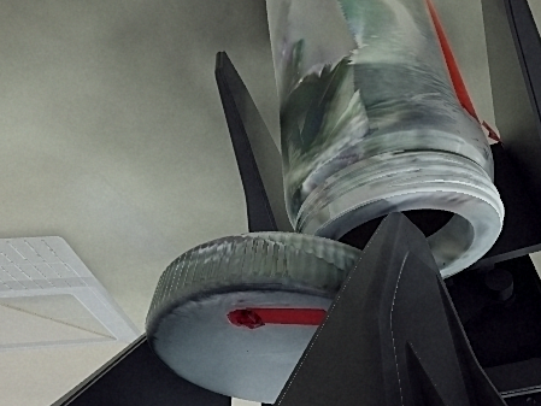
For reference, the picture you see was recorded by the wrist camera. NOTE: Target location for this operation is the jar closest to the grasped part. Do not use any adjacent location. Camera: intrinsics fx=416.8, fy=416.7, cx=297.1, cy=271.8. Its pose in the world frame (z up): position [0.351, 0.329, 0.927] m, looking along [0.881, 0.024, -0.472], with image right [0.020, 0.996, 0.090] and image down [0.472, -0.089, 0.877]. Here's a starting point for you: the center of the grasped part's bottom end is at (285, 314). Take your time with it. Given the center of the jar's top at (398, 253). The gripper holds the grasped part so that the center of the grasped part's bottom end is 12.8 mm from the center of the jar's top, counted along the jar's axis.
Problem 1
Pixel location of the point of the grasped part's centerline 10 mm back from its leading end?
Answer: (281, 358)
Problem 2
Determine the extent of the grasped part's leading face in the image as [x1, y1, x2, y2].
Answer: [157, 228, 414, 367]
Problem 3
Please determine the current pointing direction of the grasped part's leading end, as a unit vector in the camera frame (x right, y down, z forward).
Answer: [0.06, -0.80, 0.60]
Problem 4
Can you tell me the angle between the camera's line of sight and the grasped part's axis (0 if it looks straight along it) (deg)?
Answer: 59
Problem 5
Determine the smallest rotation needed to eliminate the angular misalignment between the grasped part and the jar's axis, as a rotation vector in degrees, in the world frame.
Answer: [-8, 9, 0]
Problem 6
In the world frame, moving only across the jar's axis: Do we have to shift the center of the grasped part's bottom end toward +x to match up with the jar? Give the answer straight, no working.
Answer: Yes
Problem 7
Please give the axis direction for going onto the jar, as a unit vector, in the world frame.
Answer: [0.00, 0.00, -1.00]
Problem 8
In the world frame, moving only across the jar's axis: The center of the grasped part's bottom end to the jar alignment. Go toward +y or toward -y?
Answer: +y
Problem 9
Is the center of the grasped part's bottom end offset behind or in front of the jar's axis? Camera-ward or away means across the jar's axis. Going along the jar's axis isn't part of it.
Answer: In front
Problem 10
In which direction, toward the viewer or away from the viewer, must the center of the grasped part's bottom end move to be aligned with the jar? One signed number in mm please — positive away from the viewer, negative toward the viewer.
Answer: 5
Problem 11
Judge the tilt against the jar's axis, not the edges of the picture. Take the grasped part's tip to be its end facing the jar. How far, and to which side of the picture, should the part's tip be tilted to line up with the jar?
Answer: 7° to the left
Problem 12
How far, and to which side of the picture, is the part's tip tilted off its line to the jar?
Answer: 7° to the right
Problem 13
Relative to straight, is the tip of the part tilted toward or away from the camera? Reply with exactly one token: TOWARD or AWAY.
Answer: AWAY
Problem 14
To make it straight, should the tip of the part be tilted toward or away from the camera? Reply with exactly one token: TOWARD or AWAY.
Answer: TOWARD
